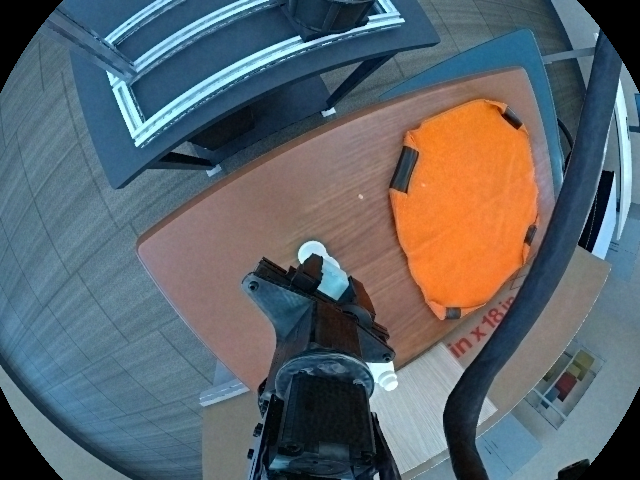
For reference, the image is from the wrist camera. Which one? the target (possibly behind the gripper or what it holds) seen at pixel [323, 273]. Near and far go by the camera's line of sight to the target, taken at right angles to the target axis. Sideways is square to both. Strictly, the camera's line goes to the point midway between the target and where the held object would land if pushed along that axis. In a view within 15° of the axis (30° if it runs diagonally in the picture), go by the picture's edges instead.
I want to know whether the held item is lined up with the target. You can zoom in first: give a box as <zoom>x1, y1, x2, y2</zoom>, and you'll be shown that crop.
<zoom>270, 200, 370, 300</zoom>
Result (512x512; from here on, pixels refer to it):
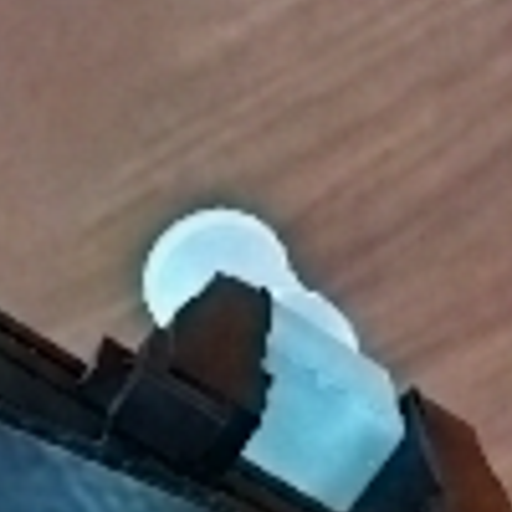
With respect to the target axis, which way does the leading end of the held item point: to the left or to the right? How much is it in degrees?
right, 9°
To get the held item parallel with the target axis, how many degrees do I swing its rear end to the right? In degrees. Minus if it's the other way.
9
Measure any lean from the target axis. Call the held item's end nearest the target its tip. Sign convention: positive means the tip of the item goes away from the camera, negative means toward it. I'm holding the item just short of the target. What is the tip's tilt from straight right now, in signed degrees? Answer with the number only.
8
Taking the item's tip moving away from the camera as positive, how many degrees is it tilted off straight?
8°
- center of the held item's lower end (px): (282, 392)
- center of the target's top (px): (273, 375)
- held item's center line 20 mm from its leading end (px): (286, 443)
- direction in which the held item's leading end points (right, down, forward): [-0.01, -0.22, 0.98]
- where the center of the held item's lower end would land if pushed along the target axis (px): (272, 376)
